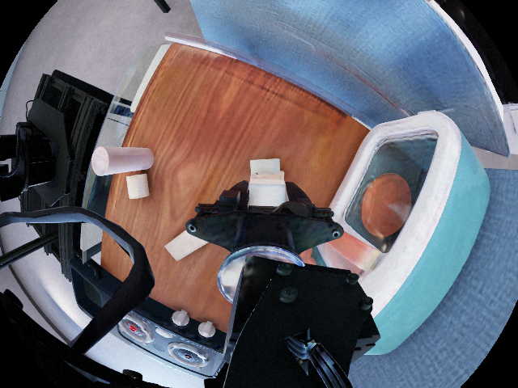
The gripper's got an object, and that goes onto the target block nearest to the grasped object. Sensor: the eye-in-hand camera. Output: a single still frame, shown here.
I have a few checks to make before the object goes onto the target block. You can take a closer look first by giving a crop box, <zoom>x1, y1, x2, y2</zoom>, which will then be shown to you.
<zoom>210, 140, 310, 240</zoom>
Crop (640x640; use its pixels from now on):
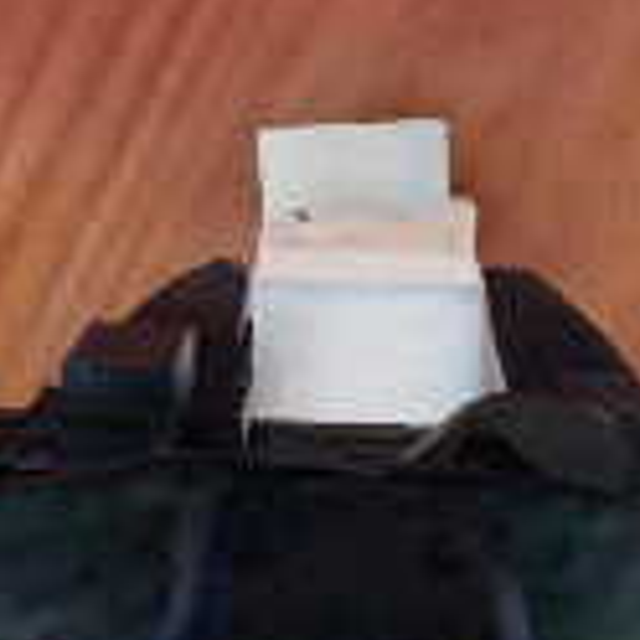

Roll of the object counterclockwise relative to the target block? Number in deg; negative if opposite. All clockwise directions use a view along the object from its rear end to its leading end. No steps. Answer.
-6

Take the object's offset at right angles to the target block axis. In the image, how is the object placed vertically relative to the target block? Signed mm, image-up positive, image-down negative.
-2.7 mm

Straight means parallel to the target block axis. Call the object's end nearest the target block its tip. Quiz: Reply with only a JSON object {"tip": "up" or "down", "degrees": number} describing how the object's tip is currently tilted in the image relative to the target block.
{"tip": "up", "degrees": 9}

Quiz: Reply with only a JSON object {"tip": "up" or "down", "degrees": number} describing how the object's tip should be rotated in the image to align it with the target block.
{"tip": "down", "degrees": 9}
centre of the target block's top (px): [363, 318]
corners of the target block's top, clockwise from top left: [256, 231], [457, 218], [466, 404], [271, 416]
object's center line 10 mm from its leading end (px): [364, 373]
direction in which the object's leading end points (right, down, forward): [0.04, -0.33, 0.94]

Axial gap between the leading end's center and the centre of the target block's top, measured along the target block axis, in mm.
Unclear when looking along the axis: probably 9 to 28 mm. A side view would help.
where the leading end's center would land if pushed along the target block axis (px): [364, 336]
